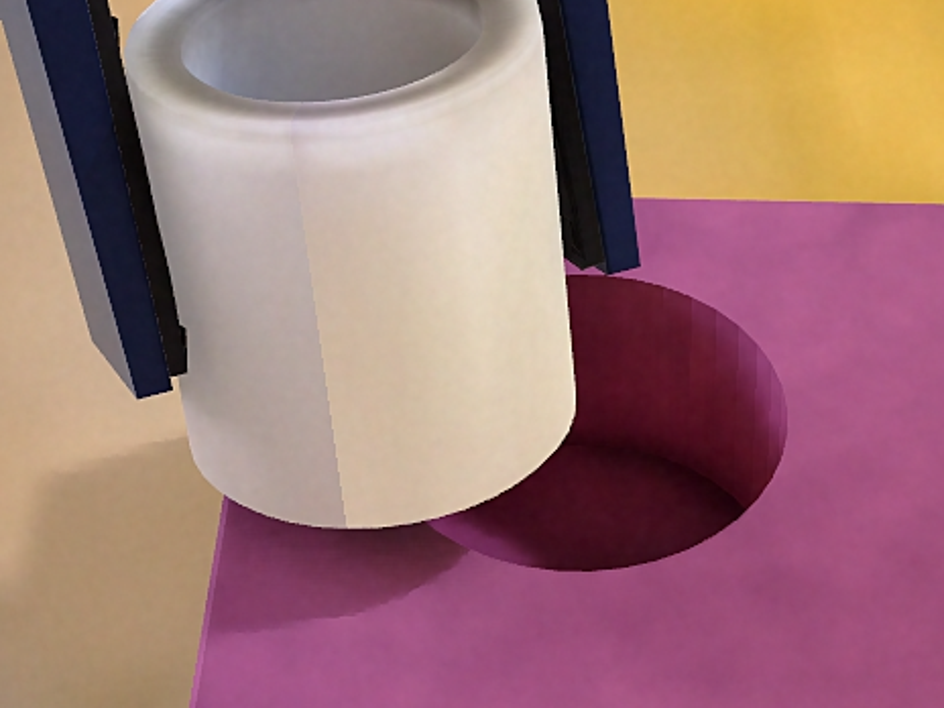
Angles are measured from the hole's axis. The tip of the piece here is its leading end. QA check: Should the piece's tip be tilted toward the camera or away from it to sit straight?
The tip should be tilted 13° away from the camera.

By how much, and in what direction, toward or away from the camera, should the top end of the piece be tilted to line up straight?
13° toward the camera

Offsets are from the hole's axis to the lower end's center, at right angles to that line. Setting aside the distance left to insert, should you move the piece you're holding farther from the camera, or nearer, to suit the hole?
Farther

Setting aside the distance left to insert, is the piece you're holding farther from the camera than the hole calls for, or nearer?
Nearer

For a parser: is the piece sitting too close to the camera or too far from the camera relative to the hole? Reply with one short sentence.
It is too close to the camera.

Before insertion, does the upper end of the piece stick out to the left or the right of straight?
left

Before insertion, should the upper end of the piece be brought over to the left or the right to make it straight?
right

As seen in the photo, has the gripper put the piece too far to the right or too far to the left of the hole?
It has put it too far to the left.

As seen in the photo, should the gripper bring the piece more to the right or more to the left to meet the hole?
It should bring it more to the right.
